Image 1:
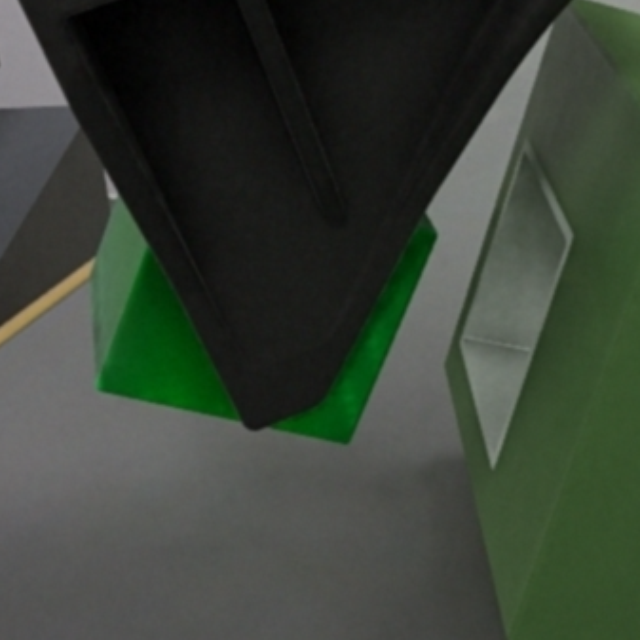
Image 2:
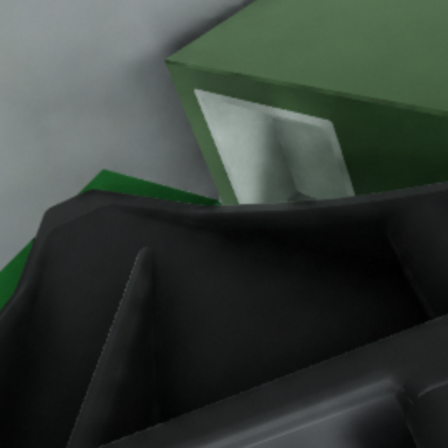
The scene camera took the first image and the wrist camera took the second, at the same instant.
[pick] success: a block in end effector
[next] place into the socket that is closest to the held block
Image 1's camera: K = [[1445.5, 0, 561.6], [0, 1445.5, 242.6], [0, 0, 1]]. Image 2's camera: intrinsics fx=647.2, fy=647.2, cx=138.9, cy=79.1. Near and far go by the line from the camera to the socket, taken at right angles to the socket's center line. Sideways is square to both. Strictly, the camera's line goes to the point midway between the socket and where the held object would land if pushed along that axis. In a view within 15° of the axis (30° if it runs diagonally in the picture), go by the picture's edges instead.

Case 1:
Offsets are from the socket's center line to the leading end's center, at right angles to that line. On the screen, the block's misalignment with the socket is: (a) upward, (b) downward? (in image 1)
(b) downward

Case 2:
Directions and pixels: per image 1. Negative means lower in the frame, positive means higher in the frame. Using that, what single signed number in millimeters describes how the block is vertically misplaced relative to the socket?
-3 mm

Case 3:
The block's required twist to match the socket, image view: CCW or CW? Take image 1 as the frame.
CW

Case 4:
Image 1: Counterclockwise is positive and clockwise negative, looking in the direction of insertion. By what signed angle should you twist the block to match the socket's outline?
-2°

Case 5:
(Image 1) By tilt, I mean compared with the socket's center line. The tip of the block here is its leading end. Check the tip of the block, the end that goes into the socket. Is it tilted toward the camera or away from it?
Away from it

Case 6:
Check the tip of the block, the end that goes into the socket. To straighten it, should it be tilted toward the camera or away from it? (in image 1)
Toward the camera

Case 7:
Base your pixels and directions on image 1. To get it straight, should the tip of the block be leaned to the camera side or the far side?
Lean it 9° to the camera side.

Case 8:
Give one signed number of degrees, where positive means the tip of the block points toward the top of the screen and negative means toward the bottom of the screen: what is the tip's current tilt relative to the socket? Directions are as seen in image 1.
-3

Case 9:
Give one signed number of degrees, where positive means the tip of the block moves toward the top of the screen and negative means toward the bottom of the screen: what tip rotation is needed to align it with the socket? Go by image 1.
3

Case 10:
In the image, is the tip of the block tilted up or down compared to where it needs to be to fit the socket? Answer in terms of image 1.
down
